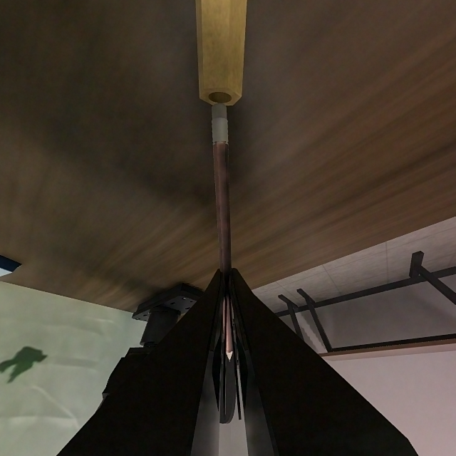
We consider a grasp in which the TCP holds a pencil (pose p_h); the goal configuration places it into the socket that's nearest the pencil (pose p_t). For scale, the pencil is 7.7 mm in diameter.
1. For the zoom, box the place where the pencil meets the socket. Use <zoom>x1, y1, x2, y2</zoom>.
<zoom>160, 50, 290, 180</zoom>
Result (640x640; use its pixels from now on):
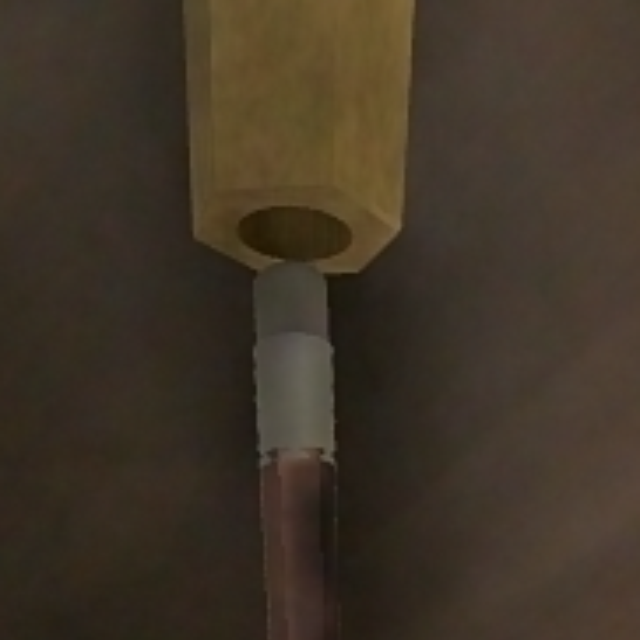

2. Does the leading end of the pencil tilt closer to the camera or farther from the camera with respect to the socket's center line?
Farther

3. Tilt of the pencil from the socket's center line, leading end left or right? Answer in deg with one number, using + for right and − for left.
-3

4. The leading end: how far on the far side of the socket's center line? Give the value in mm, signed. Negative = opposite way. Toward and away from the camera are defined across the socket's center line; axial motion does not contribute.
-3.0

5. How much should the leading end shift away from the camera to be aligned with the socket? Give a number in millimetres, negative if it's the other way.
3.0

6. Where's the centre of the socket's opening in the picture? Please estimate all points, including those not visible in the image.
(295, 235)

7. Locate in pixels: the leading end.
(289, 275)

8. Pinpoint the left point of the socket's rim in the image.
(236, 231)

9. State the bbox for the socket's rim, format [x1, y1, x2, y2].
[236, 205, 353, 261]

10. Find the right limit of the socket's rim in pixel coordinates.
(353, 239)

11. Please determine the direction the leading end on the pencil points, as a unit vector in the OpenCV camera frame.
[-0.03, -0.95, -0.31]

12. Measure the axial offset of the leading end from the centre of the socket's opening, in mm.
4.0

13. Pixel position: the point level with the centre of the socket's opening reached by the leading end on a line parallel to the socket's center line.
(290, 219)
